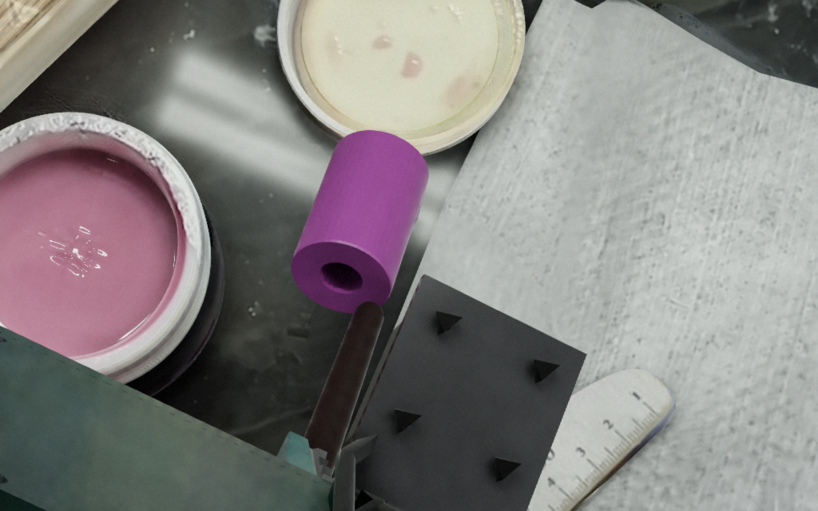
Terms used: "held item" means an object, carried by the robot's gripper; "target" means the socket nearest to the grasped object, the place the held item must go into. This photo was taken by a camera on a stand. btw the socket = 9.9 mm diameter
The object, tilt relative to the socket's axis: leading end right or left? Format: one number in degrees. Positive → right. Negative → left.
1
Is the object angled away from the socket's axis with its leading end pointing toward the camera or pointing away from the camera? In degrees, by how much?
0°
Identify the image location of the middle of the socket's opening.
[340, 278]
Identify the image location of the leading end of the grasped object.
[371, 308]
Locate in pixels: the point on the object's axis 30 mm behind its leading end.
[333, 411]
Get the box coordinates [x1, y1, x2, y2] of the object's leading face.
[358, 298, 385, 317]
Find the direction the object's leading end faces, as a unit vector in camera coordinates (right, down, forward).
[0.25, -0.70, 0.67]
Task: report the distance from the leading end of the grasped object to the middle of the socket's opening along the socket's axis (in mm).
5.7 mm
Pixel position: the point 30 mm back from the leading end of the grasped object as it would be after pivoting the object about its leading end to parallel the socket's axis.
[336, 412]
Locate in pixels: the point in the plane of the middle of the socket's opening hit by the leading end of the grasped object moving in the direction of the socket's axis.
[378, 289]
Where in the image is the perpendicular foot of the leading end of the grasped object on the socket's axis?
[334, 296]
